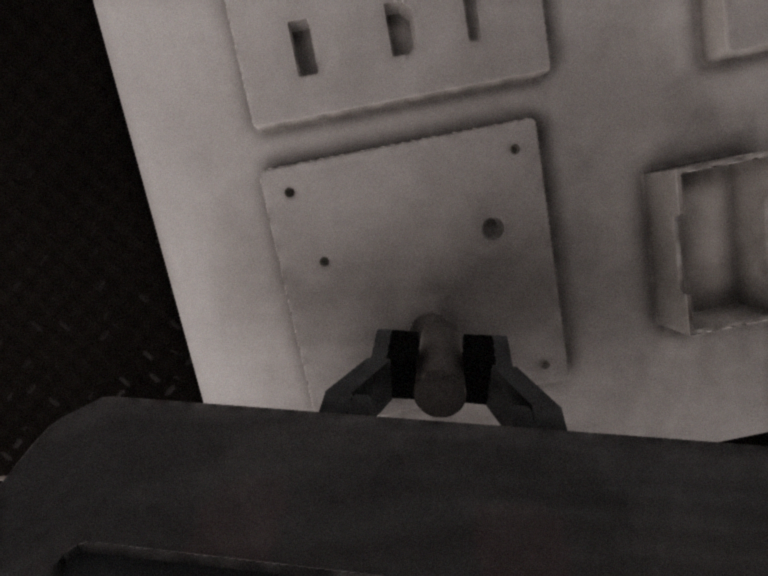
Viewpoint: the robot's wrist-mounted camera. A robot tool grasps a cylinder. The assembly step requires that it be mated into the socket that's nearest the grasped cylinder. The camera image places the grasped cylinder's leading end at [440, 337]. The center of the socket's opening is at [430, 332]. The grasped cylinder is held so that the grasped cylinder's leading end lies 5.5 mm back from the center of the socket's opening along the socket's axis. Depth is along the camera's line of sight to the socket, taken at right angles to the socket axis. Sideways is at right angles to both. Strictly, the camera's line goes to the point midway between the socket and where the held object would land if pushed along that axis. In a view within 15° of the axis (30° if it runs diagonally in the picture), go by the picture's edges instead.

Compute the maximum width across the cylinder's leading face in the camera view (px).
40 px
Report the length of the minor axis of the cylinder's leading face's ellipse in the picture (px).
37 px
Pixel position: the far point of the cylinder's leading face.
[449, 353]
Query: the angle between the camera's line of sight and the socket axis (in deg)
17 degrees
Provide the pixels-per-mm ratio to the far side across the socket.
2.3
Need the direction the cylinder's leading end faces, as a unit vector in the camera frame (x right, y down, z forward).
[0.12, -0.25, 0.96]
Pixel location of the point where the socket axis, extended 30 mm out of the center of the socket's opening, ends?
[442, 354]
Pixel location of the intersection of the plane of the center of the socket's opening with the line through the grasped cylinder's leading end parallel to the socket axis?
[438, 333]
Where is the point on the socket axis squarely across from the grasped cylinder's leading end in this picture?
[432, 336]
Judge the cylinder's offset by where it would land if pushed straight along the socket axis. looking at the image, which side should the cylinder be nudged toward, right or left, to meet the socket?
left
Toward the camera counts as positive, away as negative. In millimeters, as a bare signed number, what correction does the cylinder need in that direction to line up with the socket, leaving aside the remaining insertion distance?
2.0
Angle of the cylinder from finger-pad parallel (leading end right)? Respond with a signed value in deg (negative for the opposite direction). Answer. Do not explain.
0
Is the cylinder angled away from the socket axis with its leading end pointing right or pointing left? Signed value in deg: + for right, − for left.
+11
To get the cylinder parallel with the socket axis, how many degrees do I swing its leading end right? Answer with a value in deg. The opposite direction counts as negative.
-11
